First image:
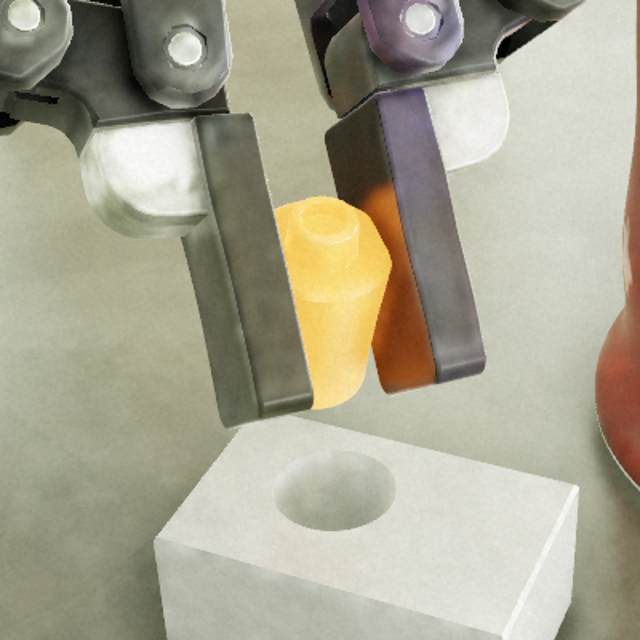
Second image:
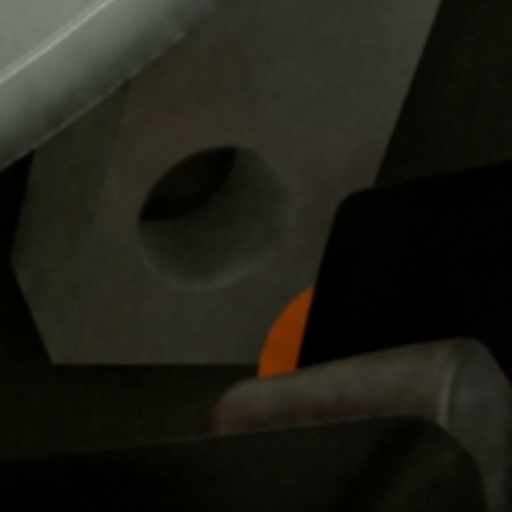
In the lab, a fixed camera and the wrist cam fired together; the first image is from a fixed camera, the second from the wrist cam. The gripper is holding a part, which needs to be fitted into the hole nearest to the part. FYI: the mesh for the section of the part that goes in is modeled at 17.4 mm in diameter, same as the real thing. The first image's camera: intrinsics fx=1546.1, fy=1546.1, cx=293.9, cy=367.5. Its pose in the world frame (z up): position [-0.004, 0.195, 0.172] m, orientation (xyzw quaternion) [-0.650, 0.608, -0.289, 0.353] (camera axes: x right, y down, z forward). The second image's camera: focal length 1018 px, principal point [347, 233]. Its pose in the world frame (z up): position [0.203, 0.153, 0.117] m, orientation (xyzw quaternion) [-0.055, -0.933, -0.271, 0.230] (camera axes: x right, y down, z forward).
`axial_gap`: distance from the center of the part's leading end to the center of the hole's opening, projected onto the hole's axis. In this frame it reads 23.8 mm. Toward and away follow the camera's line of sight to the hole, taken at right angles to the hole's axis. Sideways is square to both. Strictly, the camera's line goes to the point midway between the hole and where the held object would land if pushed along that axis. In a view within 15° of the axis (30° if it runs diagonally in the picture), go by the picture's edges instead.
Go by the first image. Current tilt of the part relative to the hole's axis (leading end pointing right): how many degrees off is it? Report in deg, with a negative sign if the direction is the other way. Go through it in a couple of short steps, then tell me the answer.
Leading end at [309, 366]
20 mm back along its center line: [319, 264]
If it were straight, that would be at [302, 242]
The difference has a component of 16.4 px right
At about 7.72 px/mm, that's 16.4 / 7.72 = 2.1 mm
Its tail end leans asin(2.1 / 20) = 6° that way, so its leading end points left
So: -6

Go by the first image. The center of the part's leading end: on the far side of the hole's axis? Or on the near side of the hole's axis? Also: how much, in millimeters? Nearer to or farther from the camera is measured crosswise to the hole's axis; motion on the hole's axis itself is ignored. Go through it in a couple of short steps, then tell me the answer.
The first image: leading end at [309, 366], hole at [334, 489]
The second image: leading end at [323, 353], hole at [216, 220]
Let g be the gap along the axis, d the offset away from the first image's camera, and s the offset to the right in the first image
s ≈ -2.6 mm
In the first image it looks 17.1 mm out along the axis: 0.76 g + 0.65 d = 17.1
In the second image it looks 0.4 mm across the axis (right is positive): -0.93 d + 0.38 s = 0.4
Solving: g = 23.8 mm, d = -1.5 mm
So: 1.5 mm to the near side

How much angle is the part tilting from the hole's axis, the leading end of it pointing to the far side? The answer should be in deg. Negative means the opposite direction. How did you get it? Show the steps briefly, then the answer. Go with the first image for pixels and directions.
If it were straight, the part would be seen about 54° from end-on
It's seen about 41° from end-on
Its tail end leans 54 - 41 = 13° to the near side, so its leading end points to the far side
So: +13
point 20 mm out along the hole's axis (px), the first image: [328, 380]
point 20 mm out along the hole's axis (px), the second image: [290, 316]
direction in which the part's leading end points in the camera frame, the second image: [-0.64, -0.30, 0.70]
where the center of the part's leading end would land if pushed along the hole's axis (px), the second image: [232, 234]
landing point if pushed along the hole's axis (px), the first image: [317, 497]
